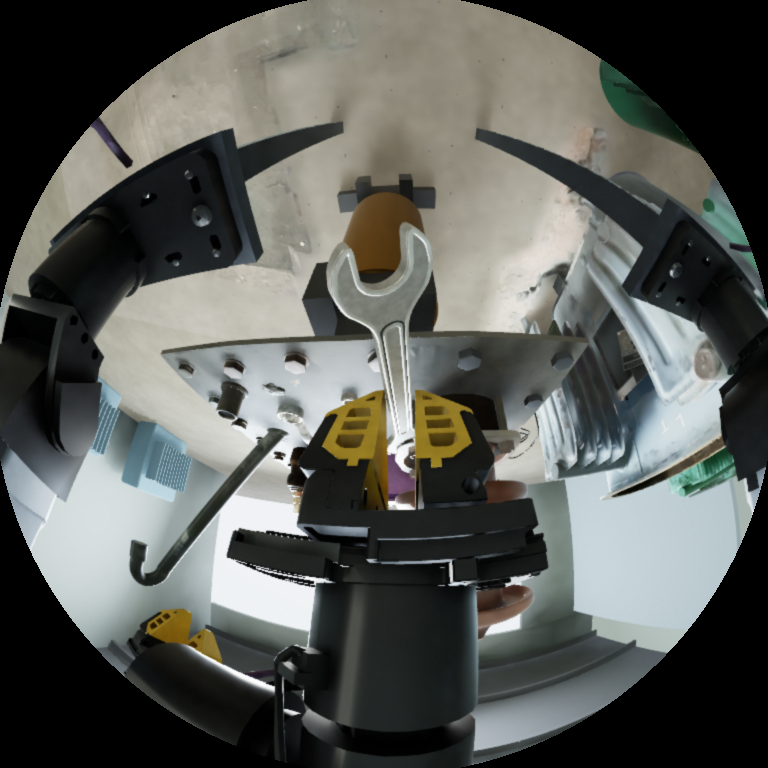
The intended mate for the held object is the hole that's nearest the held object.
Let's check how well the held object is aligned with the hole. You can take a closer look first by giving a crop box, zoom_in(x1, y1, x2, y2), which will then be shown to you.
zoom_in(330, 360, 520, 550)
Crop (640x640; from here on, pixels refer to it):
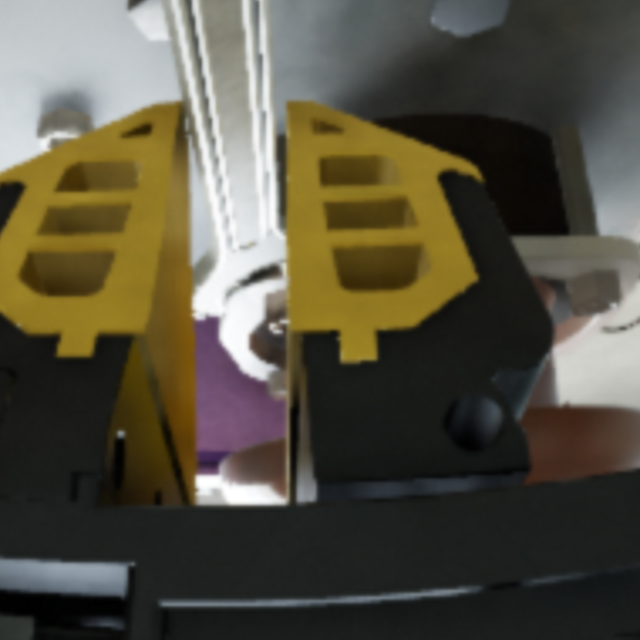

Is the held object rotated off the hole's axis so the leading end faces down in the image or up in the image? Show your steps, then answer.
Leading end at (252, 288)
50 mm back along its center line: (243, 214)
If it were straight, that would be at (250, 199)
The difference has a component of 14.2 px down in the image
At about 4.69 px/mm, that's 14.2 / 4.69 = 3.0 mm
Its tail end leans asin(3.0 / 50) = 3° that way, so its leading end points up in the image
Final answer: Up

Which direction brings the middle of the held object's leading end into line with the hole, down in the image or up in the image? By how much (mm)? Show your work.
Leading end at (252, 288), hole at (235, 459)
Gap along the axis ≈ 140.9 mm
Pushed straight in, it lands at (254, 411)
Its miss has a component of 47.3 px up in the image
Scale that way ≈ 2.51 px/mm
Offset = 47.3 / 2.51 = 18.8 mm
Final answer: 18.8 mm down

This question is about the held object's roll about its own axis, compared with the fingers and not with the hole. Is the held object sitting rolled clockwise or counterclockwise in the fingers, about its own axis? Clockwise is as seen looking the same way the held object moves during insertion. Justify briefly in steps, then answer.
Across its leading end, its midline runs from (207, 310) to (296, 265)
Square in the fingers, that would run from (202, 289) to (303, 286)
So it's rolled about 27° counterclockwise
Final answer: Counterclockwise

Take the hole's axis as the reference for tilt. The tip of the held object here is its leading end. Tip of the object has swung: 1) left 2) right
2

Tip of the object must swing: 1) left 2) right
1

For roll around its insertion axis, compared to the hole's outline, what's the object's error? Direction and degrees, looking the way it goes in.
Counterclockwise 27°

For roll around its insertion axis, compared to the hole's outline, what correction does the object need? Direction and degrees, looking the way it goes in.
Clockwise 27°
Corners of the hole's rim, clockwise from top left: (188, 450), (283, 450), (283, 467), (187, 466)
